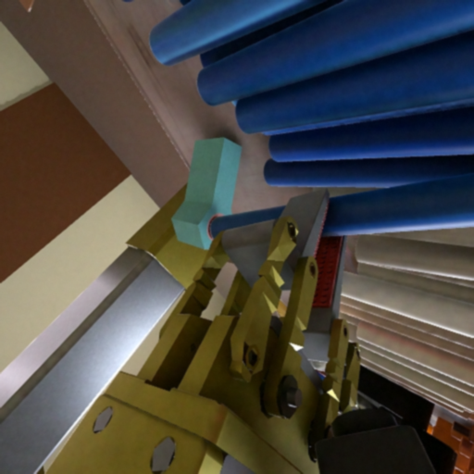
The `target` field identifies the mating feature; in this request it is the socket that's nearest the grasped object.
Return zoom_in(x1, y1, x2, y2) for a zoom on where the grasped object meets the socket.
zoom_in(180, 170, 280, 270)
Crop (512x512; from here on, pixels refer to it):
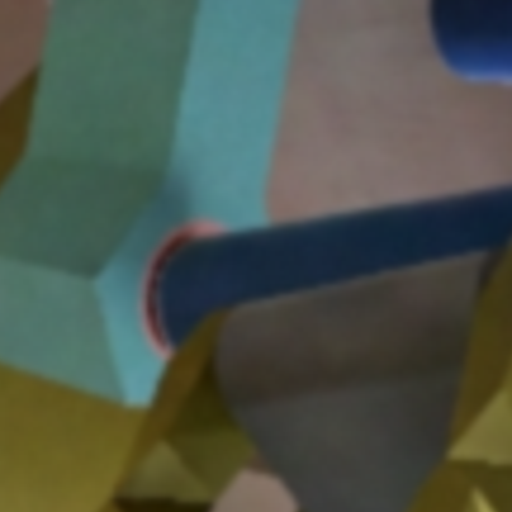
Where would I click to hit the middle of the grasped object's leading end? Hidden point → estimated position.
(204,305)
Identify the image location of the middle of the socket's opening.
(197,294)
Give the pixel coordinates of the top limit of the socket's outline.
(212,229)
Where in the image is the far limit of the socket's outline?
(242,304)
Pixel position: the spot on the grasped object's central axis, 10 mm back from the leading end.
(245,300)
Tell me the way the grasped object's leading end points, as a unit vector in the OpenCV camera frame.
[-0.72, 0.06, 0.69]
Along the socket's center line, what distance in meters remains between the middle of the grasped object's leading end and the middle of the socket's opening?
0.0098 m
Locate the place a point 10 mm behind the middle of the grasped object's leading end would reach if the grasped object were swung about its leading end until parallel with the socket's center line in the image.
(245,315)
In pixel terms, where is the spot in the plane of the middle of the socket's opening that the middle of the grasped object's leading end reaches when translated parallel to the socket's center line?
(166,296)
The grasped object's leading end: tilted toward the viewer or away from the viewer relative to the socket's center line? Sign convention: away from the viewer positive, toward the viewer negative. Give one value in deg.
+3
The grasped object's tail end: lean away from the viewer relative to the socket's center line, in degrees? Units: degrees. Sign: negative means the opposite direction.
-3
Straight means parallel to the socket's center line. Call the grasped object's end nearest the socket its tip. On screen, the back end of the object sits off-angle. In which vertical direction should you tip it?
Down
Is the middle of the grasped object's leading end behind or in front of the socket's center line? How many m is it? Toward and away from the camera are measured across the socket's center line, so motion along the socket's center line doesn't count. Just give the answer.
In front, 0.0073 m
